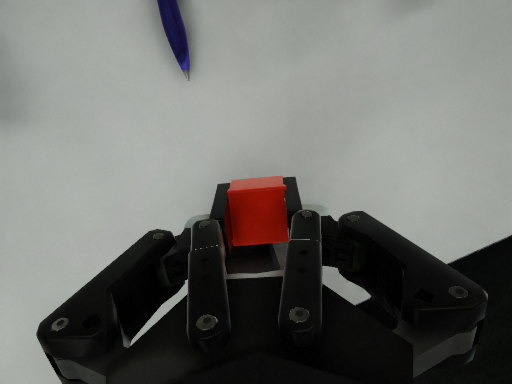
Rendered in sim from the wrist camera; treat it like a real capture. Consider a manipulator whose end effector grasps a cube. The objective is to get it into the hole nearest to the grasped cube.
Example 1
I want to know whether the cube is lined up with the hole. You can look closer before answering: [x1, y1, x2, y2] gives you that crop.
[180, 170, 360, 350]
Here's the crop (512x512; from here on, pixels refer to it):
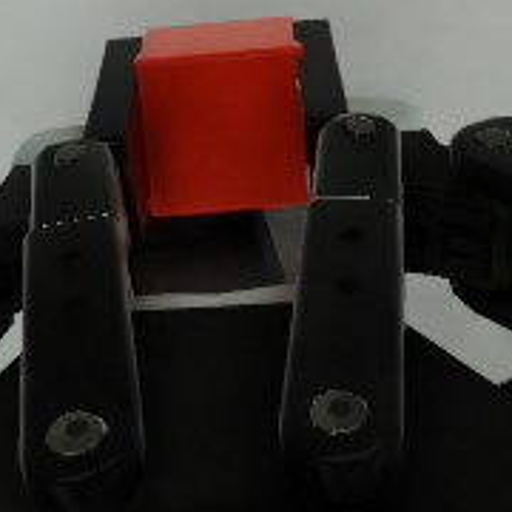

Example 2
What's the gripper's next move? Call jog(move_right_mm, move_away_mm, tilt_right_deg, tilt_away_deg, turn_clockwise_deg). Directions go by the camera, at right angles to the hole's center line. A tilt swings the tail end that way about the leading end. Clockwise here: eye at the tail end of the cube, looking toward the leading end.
jog(-11.3, 7.6, -1, -19, -10)

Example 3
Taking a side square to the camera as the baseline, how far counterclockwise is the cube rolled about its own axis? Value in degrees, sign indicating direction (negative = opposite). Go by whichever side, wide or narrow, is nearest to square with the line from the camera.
-2
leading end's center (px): (233, 185)
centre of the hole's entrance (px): (183, 240)
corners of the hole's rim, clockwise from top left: (89, 203), (250, 173), (288, 283), (104, 319)
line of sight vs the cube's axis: 70°
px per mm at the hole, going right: 4.8
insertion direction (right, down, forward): [0.09, 0.84, 0.53]
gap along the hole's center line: 19.1 mm
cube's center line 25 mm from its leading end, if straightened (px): (222, 76)
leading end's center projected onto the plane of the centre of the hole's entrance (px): (240, 259)
